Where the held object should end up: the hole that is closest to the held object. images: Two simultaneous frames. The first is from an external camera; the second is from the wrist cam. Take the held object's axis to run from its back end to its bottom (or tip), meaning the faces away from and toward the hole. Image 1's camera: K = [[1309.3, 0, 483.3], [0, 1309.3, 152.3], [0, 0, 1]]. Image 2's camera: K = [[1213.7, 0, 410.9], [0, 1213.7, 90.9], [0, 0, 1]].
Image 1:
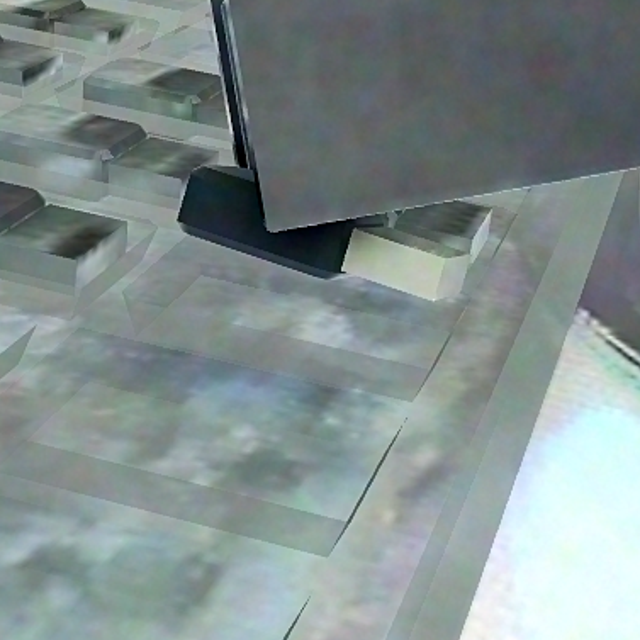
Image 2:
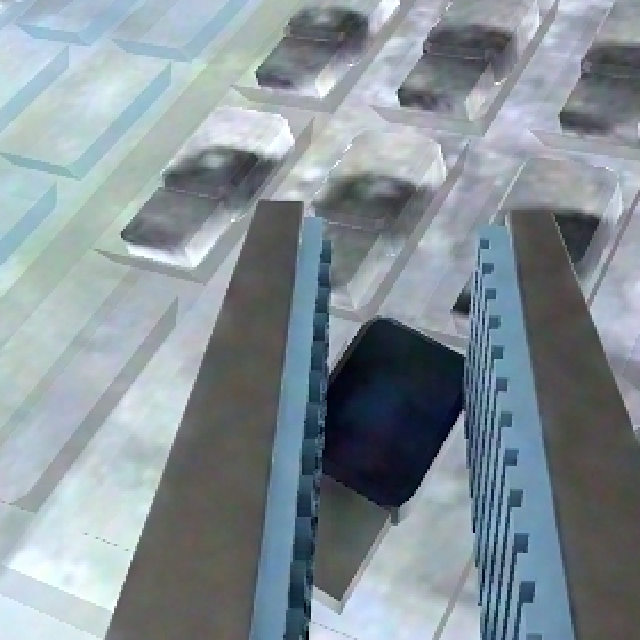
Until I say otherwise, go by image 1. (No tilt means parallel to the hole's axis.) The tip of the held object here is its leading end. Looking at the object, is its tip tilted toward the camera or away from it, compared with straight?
toward
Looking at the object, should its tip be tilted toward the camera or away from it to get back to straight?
away
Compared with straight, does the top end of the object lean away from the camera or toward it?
away
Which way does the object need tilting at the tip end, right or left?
Right
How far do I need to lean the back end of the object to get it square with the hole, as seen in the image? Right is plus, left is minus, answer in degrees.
-10°
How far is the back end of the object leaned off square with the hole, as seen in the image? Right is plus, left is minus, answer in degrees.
10°
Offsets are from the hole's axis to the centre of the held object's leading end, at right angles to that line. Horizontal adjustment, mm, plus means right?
-1.0 mm
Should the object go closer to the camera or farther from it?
Farther
